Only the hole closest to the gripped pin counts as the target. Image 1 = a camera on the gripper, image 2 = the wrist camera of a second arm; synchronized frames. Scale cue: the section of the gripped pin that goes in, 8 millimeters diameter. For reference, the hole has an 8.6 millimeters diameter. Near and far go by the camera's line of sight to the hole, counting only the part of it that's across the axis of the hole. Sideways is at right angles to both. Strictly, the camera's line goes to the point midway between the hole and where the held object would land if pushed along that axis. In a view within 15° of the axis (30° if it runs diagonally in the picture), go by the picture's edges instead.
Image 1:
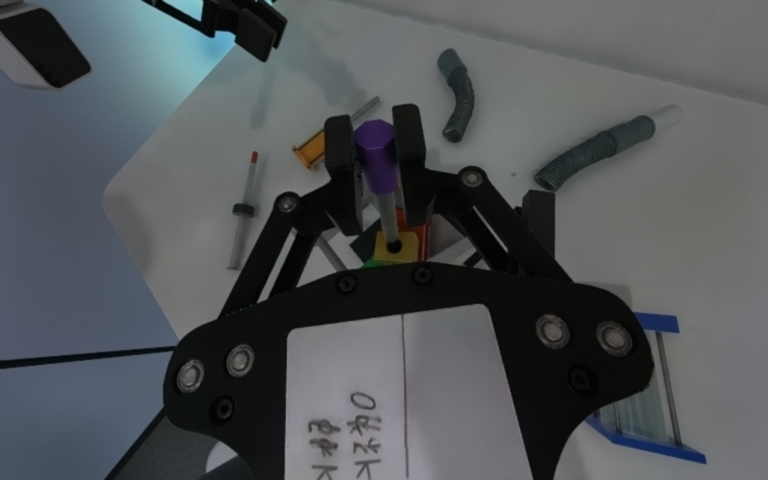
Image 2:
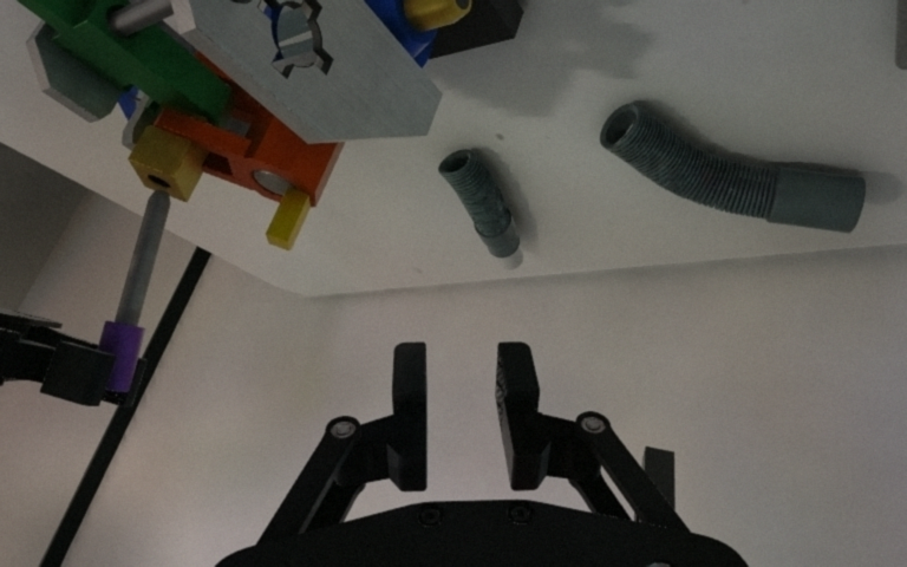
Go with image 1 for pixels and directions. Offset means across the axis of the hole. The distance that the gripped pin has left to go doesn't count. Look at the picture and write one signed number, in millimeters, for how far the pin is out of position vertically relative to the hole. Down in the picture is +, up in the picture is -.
-3.5 mm
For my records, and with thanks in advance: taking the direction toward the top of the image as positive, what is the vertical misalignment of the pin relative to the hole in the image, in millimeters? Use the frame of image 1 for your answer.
+3.5 mm
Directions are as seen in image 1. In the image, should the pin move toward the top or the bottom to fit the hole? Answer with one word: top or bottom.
bottom
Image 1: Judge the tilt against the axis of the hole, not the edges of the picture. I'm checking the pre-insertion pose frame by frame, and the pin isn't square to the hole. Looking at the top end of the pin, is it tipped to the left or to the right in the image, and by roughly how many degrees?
To the right, about 10°
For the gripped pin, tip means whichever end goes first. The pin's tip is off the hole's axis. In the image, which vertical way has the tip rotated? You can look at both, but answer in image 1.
Down
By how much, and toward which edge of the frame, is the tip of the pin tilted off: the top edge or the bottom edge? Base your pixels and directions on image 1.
8° toward the bottom edge
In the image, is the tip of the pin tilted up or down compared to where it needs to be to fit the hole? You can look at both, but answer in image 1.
down
